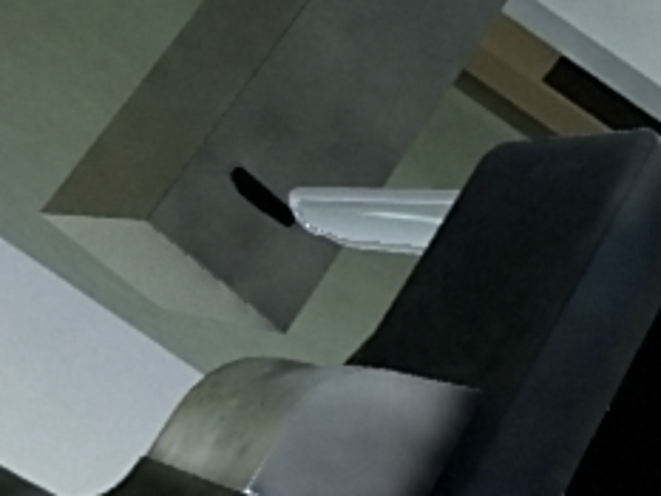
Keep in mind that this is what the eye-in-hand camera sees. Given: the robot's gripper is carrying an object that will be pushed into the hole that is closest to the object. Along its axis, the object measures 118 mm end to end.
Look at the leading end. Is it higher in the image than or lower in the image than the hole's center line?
lower
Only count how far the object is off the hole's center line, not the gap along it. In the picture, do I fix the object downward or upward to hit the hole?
Fix it upward in the picture.
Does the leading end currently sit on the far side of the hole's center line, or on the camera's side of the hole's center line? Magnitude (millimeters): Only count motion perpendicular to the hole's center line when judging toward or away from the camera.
3.0 mm to the camera's side
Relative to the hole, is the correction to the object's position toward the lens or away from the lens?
Away from the lens
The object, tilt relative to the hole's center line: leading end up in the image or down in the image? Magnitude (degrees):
0°
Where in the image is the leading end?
x=305, y=219
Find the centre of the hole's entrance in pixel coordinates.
x=262, y=198
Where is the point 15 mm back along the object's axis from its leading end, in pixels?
x=373, y=222
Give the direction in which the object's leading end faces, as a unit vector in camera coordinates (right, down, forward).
[-0.56, 0.00, 0.83]
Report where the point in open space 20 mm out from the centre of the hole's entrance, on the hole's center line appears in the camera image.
x=339, y=200
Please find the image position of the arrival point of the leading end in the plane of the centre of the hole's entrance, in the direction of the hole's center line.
x=241, y=216
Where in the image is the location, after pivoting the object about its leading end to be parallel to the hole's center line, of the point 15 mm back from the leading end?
x=372, y=222
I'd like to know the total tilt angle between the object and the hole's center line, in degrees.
1
